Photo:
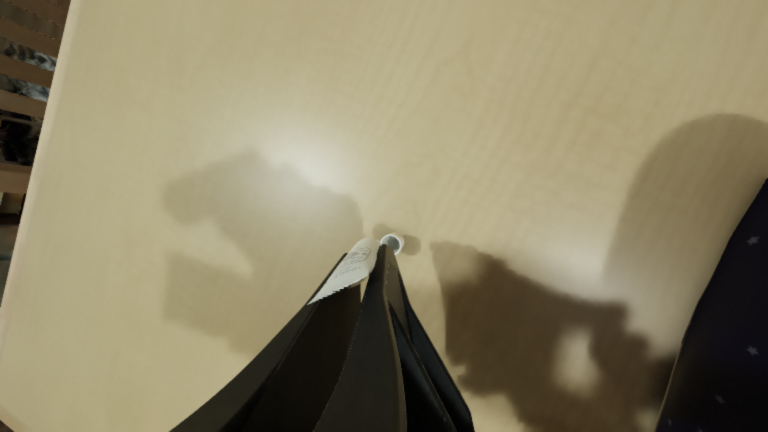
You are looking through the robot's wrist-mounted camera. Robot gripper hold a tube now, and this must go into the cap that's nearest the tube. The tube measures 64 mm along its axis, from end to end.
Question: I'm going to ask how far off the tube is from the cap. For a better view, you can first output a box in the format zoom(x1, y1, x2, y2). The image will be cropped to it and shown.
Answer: zoom(320, 190, 420, 290)
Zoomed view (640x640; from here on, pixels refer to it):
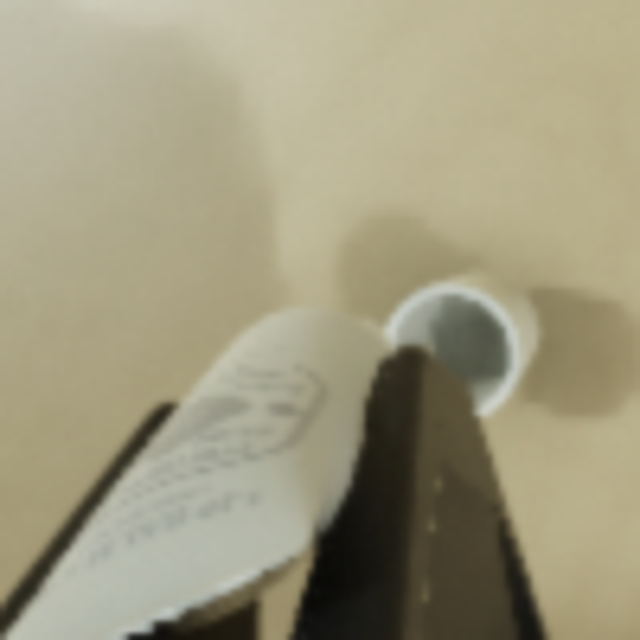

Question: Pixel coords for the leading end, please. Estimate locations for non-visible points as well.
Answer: [357, 352]

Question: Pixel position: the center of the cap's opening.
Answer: [451, 354]

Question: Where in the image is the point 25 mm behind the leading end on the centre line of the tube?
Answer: [286, 434]

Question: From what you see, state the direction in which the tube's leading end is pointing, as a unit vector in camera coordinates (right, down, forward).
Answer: [0.19, -0.14, 0.97]

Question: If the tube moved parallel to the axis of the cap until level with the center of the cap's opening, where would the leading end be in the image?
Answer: [426, 309]

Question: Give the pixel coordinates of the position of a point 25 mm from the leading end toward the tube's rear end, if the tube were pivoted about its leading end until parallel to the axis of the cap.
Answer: [278, 402]

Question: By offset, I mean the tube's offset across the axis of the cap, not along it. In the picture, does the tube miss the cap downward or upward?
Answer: It misses upward in the picture.

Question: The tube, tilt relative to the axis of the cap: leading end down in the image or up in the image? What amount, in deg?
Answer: 6° up

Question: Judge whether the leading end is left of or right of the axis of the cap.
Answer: left

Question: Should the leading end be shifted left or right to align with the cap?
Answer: right
